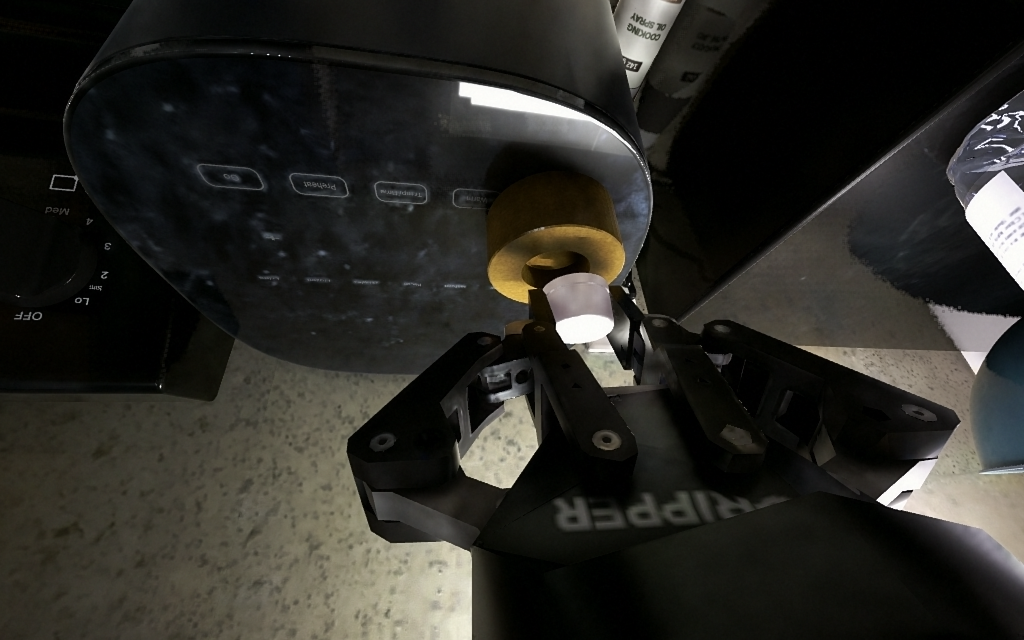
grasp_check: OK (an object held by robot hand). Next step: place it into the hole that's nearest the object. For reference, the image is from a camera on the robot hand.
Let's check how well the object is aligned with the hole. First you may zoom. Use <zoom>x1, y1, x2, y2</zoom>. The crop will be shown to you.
<zoom>480, 180, 670, 370</zoom>
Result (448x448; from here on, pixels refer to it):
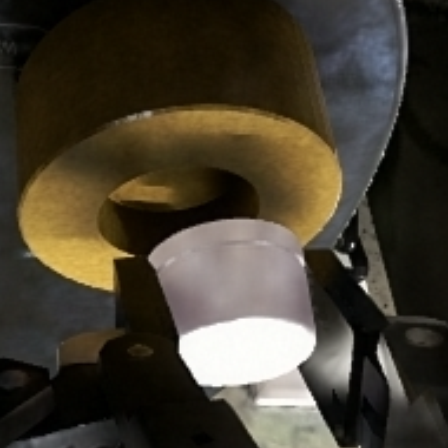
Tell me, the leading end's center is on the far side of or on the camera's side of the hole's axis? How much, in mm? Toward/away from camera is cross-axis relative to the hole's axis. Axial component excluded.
far side, 2.8 mm
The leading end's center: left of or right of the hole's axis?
right
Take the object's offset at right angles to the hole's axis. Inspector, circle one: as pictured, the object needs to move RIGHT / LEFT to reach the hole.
Left
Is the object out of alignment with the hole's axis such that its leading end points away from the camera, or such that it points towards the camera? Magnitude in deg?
towards, 1°
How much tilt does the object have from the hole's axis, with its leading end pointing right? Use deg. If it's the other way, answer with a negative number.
0
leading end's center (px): [222, 260]
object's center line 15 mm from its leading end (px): [233, 332]
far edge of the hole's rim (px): [185, 257]
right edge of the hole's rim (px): [260, 203]
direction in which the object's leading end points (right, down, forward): [-0.05, -0.90, 0.44]
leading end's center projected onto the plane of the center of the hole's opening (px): [216, 218]
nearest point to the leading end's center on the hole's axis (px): [183, 258]
